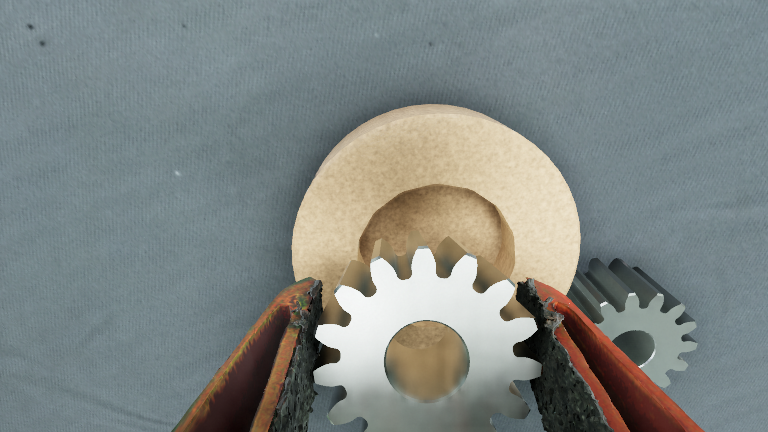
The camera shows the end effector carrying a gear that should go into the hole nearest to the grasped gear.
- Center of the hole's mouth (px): x=436, y=260
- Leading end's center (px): x=417, y=318
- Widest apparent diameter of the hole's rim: 160 px
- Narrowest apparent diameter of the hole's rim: 141 px
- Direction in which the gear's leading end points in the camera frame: [0.01, -0.08, 1.00]
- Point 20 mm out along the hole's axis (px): x=445, y=295
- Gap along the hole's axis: 28 mm
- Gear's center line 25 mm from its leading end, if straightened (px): x=428, y=395
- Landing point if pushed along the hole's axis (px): x=410, y=265
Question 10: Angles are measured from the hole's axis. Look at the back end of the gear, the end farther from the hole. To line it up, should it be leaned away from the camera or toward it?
Away
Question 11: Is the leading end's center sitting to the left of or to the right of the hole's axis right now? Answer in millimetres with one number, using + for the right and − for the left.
-8
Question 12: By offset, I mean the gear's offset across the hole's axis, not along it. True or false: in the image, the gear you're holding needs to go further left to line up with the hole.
False
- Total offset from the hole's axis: 8 mm
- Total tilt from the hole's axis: 16 degrees
